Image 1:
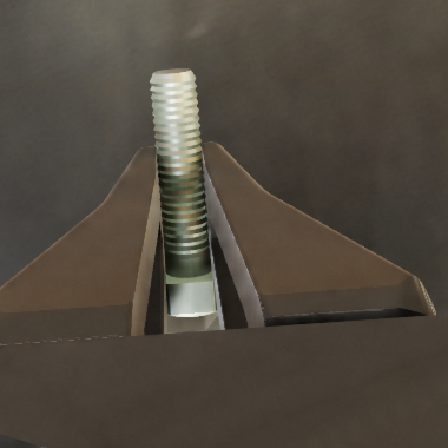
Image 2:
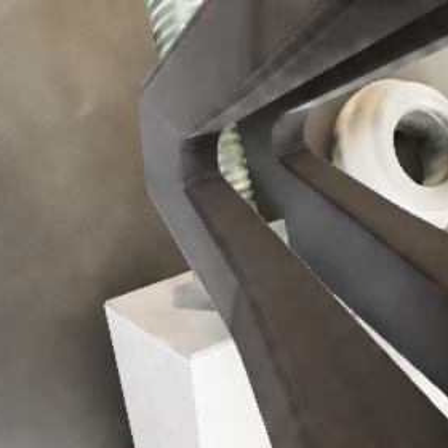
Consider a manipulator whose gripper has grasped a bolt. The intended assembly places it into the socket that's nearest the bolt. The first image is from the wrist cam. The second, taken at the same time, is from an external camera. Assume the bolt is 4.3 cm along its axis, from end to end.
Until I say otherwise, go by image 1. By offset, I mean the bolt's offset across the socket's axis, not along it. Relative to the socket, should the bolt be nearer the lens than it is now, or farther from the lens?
Farther
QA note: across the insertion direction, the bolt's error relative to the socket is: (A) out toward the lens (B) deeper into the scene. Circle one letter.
A
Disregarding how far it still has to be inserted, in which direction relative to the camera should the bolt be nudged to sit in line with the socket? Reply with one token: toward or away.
away
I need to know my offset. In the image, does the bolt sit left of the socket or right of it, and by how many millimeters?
Right of it, 2.0 mm
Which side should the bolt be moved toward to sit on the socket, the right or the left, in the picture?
left
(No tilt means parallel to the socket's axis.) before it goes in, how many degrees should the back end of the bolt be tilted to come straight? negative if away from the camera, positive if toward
+17°
